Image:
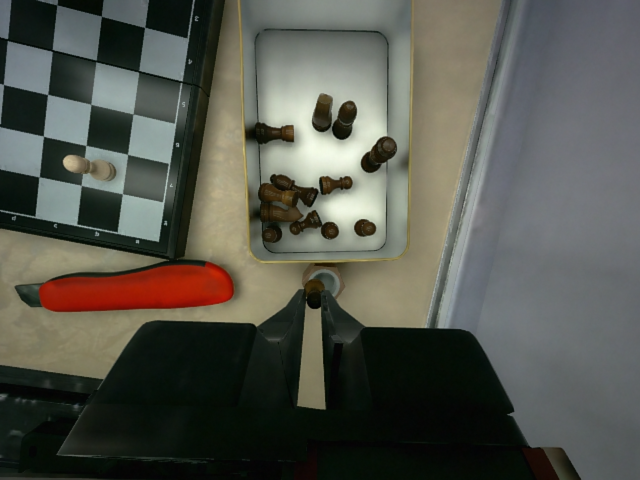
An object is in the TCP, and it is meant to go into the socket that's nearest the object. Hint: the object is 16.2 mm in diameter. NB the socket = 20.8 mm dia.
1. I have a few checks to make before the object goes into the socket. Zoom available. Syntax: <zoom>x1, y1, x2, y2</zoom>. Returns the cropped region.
<zoom>260, 250, 360, 350</zoom>
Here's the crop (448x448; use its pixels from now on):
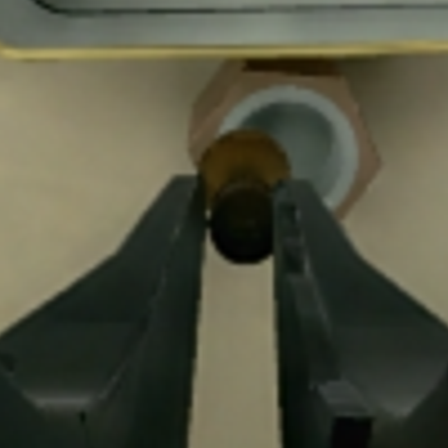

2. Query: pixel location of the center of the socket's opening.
[285, 158]

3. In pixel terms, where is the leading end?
[244, 169]

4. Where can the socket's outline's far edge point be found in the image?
[293, 214]

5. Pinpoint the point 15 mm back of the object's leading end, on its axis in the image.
[245, 203]

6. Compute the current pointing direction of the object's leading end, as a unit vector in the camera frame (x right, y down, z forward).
[-0.04, -0.14, 0.99]

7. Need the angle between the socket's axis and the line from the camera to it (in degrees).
17

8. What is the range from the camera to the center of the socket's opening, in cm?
17.8 cm

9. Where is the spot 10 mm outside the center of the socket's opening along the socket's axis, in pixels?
[289, 175]

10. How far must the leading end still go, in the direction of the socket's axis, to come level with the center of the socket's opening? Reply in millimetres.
Unclear from this far: probably 0 to 16 mm. A closer look would help.

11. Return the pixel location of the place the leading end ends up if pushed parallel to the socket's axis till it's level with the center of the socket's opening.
[243, 162]

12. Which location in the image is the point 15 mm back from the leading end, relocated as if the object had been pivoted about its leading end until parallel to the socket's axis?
[246, 198]

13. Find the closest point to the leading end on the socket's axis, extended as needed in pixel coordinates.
[286, 164]

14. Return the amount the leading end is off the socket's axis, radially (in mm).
7.5
